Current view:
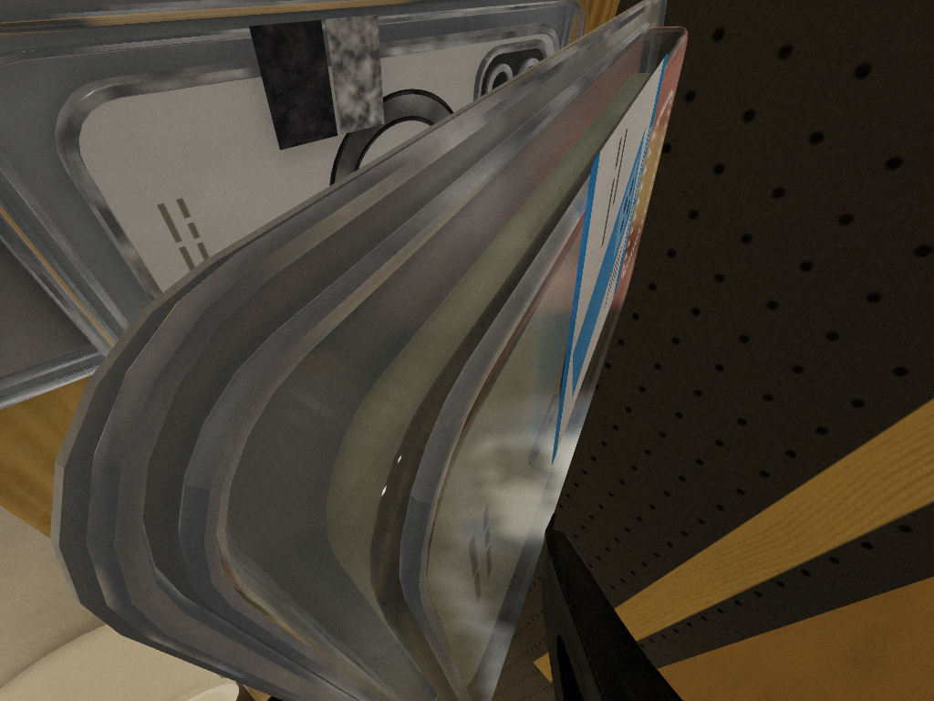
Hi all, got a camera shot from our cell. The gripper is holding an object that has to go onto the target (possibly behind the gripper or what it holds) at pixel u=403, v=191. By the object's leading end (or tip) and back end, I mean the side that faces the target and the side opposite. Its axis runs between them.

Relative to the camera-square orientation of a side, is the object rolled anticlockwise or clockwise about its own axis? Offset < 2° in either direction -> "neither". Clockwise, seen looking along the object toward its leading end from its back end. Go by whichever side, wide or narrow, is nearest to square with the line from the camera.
anticlockwise
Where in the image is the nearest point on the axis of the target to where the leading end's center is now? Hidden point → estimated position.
(547,284)
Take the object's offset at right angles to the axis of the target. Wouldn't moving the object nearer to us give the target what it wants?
Yes
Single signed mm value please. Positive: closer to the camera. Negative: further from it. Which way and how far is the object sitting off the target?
-7.0
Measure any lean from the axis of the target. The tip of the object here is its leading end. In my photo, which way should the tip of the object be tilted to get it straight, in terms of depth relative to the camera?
Away from the camera
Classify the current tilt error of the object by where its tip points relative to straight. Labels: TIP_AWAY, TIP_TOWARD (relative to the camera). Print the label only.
TIP_TOWARD
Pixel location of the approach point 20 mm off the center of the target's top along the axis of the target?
(444,218)
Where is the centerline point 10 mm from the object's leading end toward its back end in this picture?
(604,277)
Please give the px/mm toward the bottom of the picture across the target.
3.2
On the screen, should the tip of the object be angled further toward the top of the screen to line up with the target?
Yes
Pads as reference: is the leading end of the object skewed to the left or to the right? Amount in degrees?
65.5° left
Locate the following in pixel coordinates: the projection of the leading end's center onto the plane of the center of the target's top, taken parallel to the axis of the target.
(424,183)
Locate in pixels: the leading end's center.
(567,270)
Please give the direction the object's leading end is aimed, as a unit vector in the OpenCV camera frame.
[-0.90, -0.25, 0.36]
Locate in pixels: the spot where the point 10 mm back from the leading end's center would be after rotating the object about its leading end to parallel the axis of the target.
(598,289)
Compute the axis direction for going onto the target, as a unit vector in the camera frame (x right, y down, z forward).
[-0.70, -0.57, 0.43]
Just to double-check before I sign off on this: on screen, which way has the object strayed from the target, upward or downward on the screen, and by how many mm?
Upward, 5.8 mm
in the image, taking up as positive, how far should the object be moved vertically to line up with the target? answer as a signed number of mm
-5.8 mm
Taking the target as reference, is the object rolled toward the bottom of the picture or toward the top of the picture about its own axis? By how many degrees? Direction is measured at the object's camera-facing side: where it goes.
0.6° down
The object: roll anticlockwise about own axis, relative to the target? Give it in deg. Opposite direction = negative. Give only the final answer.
0.6
